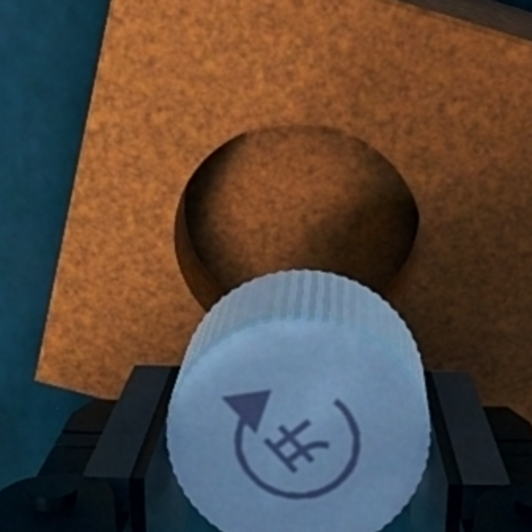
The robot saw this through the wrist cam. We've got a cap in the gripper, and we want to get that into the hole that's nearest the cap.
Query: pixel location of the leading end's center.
x=302, y=384

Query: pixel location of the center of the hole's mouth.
x=297, y=242

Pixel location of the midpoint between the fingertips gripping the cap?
x=299, y=452

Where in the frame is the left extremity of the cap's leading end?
x=183, y=370

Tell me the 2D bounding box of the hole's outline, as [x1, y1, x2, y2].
[173, 122, 421, 350]

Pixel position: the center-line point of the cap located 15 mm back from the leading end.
x=298, y=430

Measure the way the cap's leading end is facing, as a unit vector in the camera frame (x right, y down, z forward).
[0.04, -0.35, 0.94]

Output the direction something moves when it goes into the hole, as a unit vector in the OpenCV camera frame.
[0.05, -0.49, 0.87]

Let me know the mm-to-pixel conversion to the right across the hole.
6.8

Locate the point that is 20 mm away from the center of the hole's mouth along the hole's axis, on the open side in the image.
x=289, y=304

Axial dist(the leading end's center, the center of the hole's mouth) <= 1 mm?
No

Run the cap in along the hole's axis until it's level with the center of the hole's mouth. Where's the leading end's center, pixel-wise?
x=310, y=302

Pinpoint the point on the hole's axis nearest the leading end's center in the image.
x=287, y=318

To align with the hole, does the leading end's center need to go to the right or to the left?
Left

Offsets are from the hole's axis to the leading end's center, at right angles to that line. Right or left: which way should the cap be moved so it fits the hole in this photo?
left

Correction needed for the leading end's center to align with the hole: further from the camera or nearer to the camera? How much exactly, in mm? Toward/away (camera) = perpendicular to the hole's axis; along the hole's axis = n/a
Nearer, 9.5 mm

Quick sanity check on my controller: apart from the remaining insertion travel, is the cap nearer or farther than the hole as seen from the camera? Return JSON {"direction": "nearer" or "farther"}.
{"direction": "farther"}

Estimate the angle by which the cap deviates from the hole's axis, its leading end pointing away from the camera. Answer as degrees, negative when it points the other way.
9
